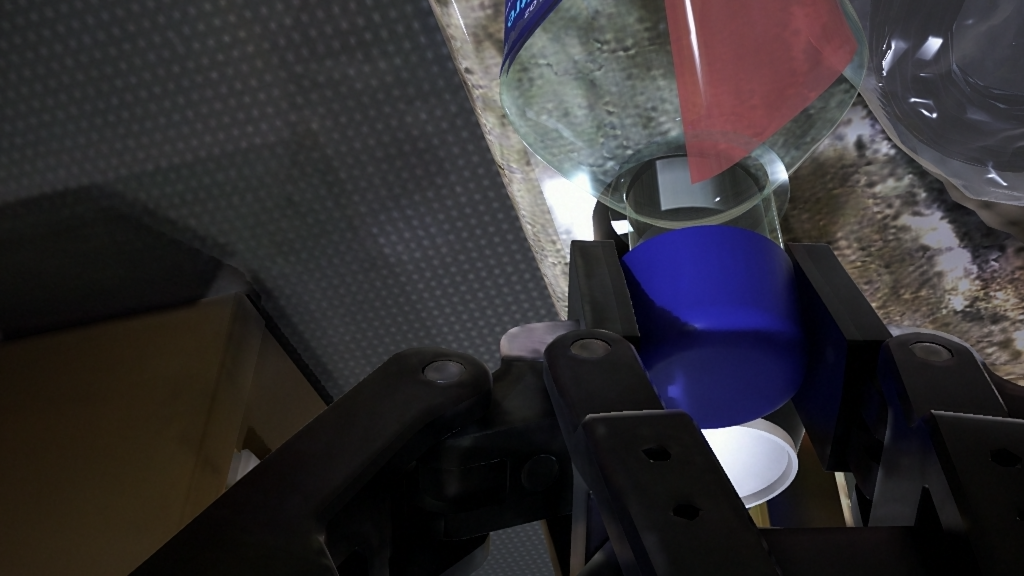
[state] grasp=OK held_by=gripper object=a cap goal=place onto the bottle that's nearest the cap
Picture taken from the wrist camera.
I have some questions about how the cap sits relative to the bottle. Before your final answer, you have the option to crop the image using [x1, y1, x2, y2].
[560, 80, 900, 420]
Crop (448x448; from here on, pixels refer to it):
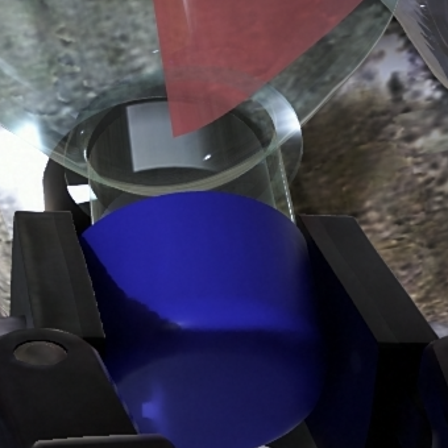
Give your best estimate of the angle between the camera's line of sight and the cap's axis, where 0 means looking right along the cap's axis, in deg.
51
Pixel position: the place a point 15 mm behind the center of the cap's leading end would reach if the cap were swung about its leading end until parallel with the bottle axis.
[195, 369]
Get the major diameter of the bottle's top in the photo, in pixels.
205
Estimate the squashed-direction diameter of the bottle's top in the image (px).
133
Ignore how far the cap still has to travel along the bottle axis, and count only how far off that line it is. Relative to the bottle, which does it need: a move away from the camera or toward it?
toward
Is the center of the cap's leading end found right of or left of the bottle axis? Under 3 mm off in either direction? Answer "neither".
neither
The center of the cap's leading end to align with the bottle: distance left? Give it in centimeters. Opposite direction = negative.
-0.21
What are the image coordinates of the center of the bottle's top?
[193, 237]
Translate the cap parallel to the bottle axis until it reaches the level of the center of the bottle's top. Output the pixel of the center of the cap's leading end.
[178, 248]
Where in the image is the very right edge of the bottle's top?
[296, 222]
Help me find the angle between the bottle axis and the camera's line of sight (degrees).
48
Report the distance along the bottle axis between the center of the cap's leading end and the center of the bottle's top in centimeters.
0.43 cm
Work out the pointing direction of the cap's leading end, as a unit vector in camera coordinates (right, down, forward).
[0.00, -0.77, 0.64]
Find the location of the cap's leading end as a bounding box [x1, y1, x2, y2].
[58, 188, 307, 347]
